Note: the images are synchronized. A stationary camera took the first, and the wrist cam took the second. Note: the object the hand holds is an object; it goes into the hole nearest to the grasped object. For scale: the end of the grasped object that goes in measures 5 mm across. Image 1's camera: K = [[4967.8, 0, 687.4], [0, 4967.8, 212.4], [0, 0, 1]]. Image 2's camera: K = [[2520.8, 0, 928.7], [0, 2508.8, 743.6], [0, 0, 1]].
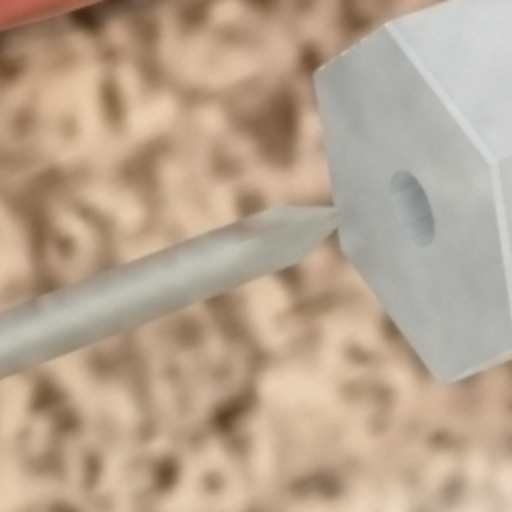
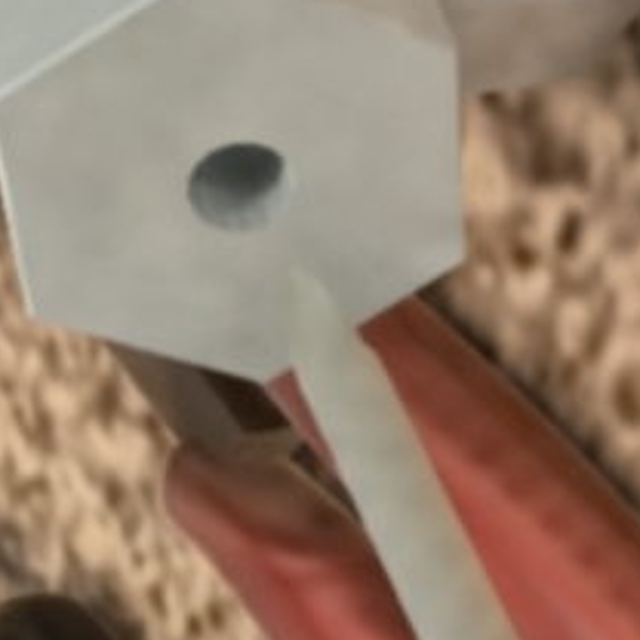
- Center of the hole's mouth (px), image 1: (412, 208)
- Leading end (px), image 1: (338, 214)
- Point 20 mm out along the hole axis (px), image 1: (196, 288)
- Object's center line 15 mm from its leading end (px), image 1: (170, 280)
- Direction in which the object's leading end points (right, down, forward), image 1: [0.86, -0.35, 0.37]
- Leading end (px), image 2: (290, 271)
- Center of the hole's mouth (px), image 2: (242, 188)
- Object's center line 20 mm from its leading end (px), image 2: (394, 485)
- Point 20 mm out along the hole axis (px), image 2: (305, 390)
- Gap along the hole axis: 4.8 mm
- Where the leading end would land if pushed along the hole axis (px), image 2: (276, 226)
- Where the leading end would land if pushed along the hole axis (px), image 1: (389, 195)

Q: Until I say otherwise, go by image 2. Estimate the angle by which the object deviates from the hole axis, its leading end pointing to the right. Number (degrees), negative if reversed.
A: -6

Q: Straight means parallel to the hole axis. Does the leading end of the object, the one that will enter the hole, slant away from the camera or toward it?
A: toward

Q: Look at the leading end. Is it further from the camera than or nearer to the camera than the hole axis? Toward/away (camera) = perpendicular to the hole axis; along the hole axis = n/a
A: Further

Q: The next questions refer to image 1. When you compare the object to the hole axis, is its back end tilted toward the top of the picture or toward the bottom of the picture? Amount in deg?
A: Down, 1 degree
